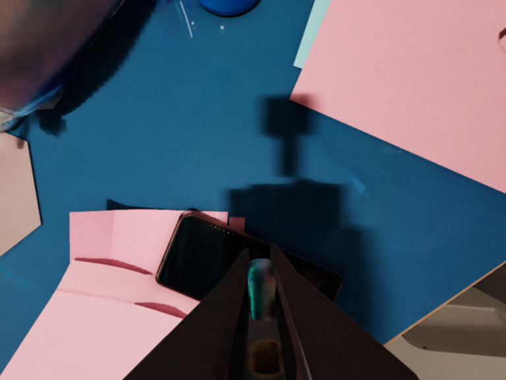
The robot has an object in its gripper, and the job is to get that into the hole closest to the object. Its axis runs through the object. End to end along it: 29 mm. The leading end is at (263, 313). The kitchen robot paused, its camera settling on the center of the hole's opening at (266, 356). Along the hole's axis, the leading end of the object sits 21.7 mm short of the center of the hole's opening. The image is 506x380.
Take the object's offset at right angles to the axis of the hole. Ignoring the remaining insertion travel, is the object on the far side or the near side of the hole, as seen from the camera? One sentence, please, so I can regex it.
It is on the far side.
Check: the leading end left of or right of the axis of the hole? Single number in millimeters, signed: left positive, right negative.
-0.5
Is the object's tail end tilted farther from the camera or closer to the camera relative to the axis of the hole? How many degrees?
1 degree closer
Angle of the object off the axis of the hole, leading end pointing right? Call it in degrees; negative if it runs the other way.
-3
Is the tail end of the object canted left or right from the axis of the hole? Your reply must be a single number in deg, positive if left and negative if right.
-3
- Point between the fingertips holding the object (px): (259, 254)
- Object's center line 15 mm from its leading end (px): (262, 286)
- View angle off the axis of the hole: 42 degrees
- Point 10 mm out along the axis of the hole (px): (264, 339)
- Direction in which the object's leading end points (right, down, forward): [0.04, 0.99, 0.10]
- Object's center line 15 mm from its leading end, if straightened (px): (260, 286)
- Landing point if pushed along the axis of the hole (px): (266, 349)
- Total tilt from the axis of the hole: 3 degrees
